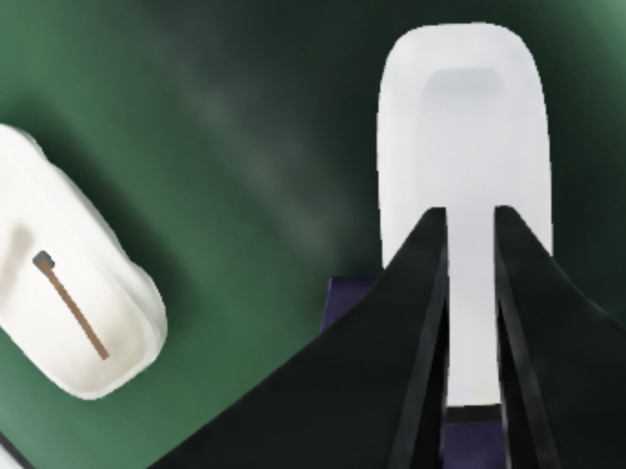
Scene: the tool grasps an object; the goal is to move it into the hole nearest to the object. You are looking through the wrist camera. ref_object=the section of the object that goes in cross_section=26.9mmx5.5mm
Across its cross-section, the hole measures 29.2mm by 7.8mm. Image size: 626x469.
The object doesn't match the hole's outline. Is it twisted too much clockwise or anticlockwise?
clockwise
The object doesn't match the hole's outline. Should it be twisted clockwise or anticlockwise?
anticlockwise
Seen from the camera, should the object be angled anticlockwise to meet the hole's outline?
Yes
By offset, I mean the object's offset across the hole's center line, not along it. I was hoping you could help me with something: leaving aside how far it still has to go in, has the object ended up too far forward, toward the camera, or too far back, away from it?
forward
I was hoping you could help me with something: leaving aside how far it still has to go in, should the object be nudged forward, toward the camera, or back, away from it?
back
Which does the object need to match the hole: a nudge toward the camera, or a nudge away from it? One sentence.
It needs a nudge away from the camera.
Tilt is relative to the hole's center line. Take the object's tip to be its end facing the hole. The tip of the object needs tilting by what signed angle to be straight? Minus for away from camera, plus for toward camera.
-4°
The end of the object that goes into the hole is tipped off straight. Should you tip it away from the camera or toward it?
away
